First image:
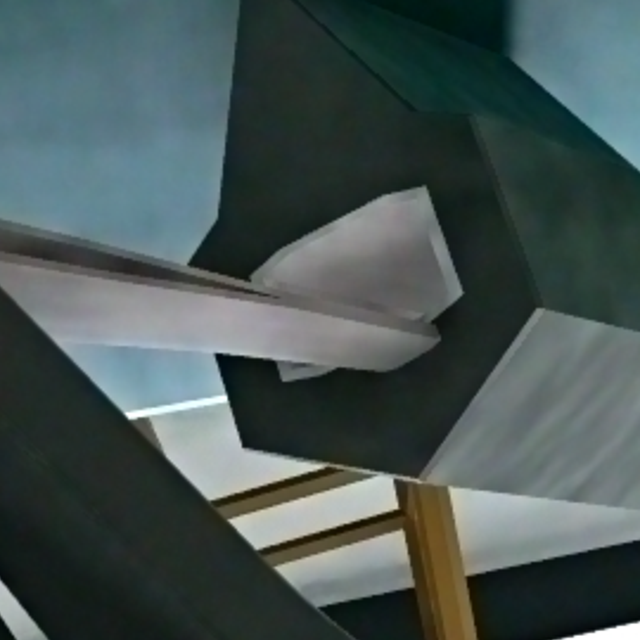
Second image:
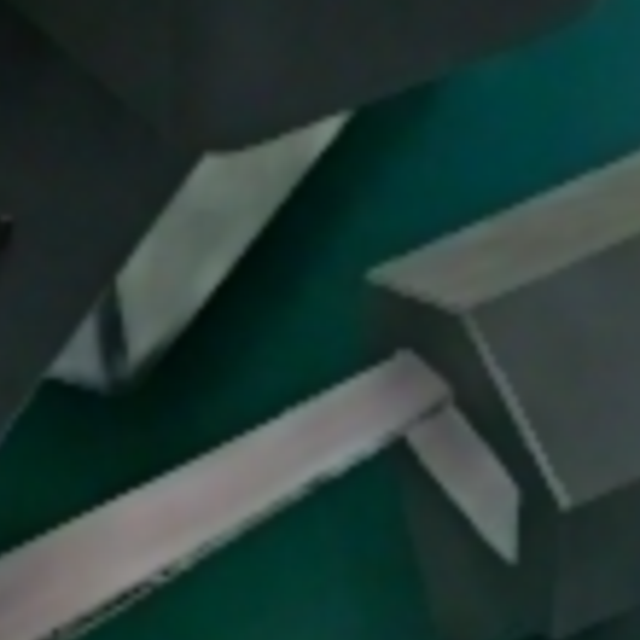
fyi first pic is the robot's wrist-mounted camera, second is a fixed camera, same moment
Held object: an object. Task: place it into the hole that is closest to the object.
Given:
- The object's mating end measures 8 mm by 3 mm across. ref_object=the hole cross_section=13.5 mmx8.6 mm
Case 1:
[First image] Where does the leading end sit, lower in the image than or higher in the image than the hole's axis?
Lower
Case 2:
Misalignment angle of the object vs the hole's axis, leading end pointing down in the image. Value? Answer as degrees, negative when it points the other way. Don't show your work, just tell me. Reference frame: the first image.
-1
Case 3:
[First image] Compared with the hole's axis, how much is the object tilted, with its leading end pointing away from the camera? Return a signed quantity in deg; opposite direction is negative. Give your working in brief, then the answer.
If it were straight, the object would be seen about 31° from end-on
It's seen about 36° from end-on
Its tail end leans 36 - 31 = 5° away from the camera, so its leading end points towards the camera
Answer: -5
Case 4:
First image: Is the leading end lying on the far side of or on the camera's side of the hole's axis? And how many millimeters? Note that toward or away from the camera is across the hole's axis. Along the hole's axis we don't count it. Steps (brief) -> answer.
The first image: leading end at (409, 348), hole at (353, 285)
The second image: leading end at (431, 376), hole at (455, 455)
Let g be the gap along the axis, d the offset away from the first image's camera, and s the offset downward in the first image
s ≈ 3.5 mm
In the first image it looks -4.7 mm out along the axis: 0.53 g + 0.85 d - 0.01 s = -4.7
In the second image it looks -0.9 mm out along the axis: 0.94 g - 0.01 d - 0.35 s = -0.9
Solving: g = 0.3 mm, d = -5.7 mm
Answer: Camera's side, 5.7 mm
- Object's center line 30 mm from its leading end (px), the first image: (119, 301)
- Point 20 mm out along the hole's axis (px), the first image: (191, 247)
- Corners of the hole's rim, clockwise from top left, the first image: (259, 268), (413, 189), (452, 301), (294, 378)
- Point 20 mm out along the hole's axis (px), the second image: (200, 569)
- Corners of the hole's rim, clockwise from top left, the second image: (404, 355), (511, 480), (506, 557), (404, 433)
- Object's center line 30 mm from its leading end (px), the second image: (61, 583)
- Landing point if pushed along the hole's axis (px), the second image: (435, 374)
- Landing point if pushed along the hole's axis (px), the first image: (412, 348)
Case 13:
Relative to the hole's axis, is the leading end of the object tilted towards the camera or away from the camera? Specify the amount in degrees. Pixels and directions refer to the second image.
Away, 2 deg
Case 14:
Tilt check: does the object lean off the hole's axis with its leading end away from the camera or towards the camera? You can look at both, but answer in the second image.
Away
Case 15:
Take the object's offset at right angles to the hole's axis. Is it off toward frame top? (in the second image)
Yes
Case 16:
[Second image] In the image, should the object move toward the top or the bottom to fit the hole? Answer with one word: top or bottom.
bottom
